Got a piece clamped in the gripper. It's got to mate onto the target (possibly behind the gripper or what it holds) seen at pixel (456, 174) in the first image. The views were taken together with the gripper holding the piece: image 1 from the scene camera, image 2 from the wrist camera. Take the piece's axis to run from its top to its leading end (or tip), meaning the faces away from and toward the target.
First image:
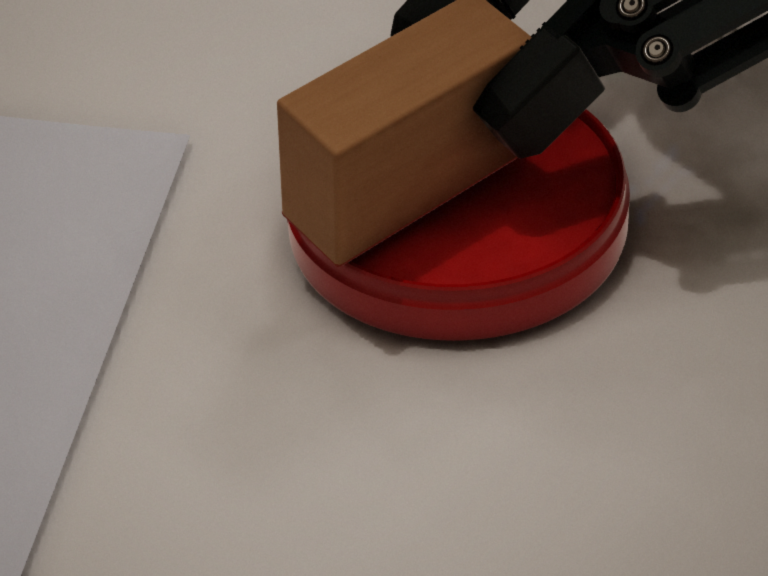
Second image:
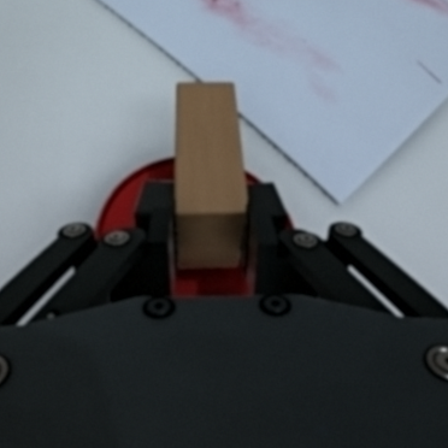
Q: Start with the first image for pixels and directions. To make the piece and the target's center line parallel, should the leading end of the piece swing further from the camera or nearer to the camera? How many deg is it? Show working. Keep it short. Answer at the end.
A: Leading end at (404, 184)
20 mm back along its center line: (406, 107)
If it were straight, that would be at (399, 98)
The difference has a component of 9.1 px nearer to the camera
At about 3.48 px/mm, that's 9.1 / 3.48 = 2.6 mm
Its top leans asin(2.6 / 20) = 7° that way, so its leading end points further from the camera
Final answer: 7° nearer
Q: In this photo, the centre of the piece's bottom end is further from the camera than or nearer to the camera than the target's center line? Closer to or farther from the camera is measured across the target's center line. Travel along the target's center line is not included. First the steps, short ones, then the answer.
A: The first image: leading end at (404, 184), target at (456, 174)
The second image: leading end at (205, 202), target at (200, 239)
Let g be the gap along the axis, d the offset away from the first image's camera, and s the offset to the right in the first image
s ≈ -9.7 mm
In the first image it looks -1.5 mm out along the axis: 0.77 g + 0.64 d + 0.01 s = -1.5
In the second image it looks -2.2 mm across the axis (right is positive): 0.94 d - 0.34 s = -2.2
Solving: g = 3.0 mm, d = -5.8 mm
Final answer: nearer
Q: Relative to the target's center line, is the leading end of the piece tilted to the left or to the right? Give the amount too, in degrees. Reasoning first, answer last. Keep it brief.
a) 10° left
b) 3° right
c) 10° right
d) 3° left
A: Leading end at (404, 184)
20 mm back along its center line: (406, 107)
If it were straight, that would be at (399, 98)
The difference has a component of 7.0 px to the right
At about 5.68 px/mm, that's 7.0 / 5.68 = 1.2 mm
Its top leans asin(1.2 / 20) = 3° that way, so its leading end points to the left
Final answer: d
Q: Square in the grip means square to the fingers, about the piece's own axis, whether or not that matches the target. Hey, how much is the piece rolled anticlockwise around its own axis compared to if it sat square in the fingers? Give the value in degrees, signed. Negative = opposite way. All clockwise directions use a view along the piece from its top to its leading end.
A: 1
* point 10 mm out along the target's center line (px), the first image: (454, 132)
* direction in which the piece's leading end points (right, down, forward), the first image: [-0.01, 0.63, 0.78]
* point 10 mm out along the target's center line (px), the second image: (205, 223)
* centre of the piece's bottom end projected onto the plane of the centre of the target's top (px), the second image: (203, 207)
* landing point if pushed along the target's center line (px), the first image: (405, 197)
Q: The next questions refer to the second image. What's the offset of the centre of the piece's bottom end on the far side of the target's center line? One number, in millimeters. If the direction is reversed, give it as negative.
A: 11.2
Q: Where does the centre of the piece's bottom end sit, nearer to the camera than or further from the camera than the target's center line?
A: further
